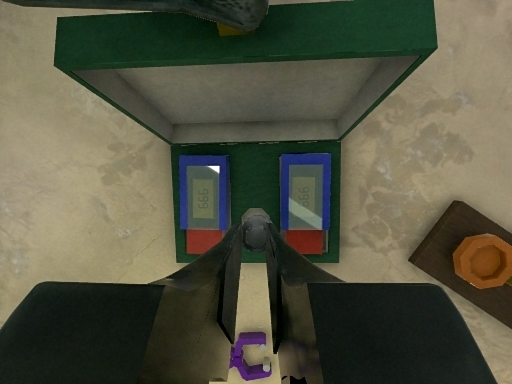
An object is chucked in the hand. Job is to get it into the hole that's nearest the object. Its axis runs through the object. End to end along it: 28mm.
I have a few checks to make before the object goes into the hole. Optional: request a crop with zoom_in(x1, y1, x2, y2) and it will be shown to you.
zoom_in(210, 180, 310, 280)
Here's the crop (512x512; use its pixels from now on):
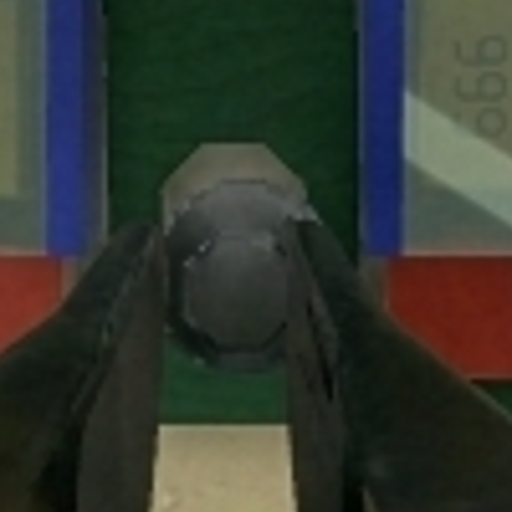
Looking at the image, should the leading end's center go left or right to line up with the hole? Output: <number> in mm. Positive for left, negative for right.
5.1
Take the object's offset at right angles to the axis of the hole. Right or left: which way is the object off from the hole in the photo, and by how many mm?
Right, 5.1 mm
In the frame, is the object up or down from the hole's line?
It's up from the line in the frame.
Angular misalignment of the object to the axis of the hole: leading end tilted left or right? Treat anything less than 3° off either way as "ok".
ok
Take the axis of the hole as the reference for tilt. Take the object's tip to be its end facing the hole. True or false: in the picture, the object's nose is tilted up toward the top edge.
False
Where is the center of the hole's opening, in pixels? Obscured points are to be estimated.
(232, 215)
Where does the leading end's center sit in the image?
(245, 267)
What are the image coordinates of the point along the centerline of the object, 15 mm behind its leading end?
(242, 281)
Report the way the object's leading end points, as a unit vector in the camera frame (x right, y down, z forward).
[0.03, 0.07, 1.00]
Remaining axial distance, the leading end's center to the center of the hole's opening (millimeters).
Unclear from nearly end-on: probably 59 to 83 mm. A look from the side would help.
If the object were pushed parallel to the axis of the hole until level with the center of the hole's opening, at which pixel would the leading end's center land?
(257, 183)
